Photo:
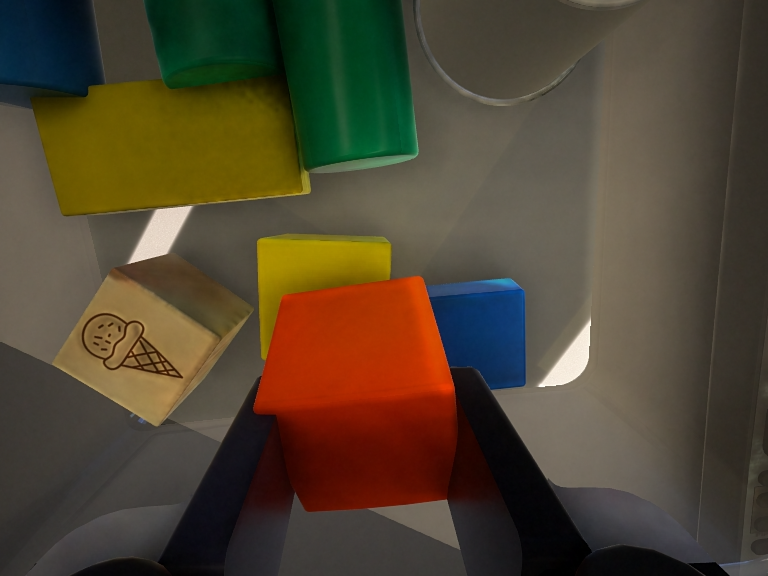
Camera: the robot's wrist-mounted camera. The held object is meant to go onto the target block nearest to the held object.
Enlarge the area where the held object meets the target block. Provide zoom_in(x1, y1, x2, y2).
zoom_in(170, 110, 590, 530)
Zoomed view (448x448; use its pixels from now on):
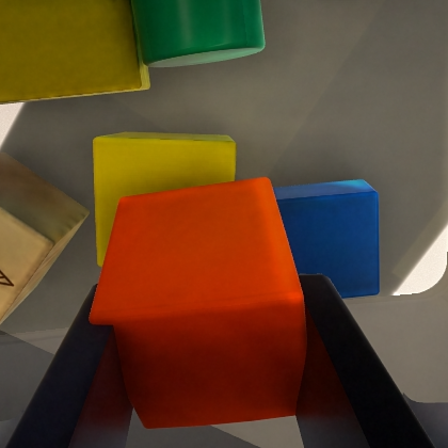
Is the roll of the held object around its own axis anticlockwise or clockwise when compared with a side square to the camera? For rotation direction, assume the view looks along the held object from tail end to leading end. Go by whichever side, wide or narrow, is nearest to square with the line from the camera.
Anticlockwise
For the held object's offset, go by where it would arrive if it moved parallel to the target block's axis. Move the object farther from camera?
No
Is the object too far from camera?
Yes
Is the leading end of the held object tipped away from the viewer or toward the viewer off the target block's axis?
Toward
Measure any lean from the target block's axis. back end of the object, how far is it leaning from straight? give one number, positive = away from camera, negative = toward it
+21°
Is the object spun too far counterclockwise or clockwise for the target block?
Counterclockwise
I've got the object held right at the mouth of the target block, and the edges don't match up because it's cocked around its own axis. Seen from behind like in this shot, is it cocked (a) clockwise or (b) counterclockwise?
b
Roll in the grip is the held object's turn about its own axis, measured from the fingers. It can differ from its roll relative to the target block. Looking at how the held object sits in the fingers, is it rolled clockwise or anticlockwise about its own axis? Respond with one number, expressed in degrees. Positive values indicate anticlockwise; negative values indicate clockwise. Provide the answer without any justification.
10
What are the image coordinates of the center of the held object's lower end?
(207, 245)
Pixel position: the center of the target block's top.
(163, 207)
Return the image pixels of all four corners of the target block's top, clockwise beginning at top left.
(91, 136), (236, 142), (230, 272), (94, 269)
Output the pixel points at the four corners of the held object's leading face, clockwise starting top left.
(117, 195), (270, 173), (282, 287), (156, 302)
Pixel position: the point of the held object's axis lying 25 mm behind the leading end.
(205, 352)
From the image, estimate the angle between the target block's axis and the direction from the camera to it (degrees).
16°
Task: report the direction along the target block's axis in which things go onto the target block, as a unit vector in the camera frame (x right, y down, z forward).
[-0.04, -0.21, 0.98]
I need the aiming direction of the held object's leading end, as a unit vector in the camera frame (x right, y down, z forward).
[-0.03, -0.55, 0.83]
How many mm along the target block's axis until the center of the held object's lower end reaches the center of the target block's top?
7.3 mm
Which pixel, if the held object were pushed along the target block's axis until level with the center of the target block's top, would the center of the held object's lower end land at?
(207, 233)
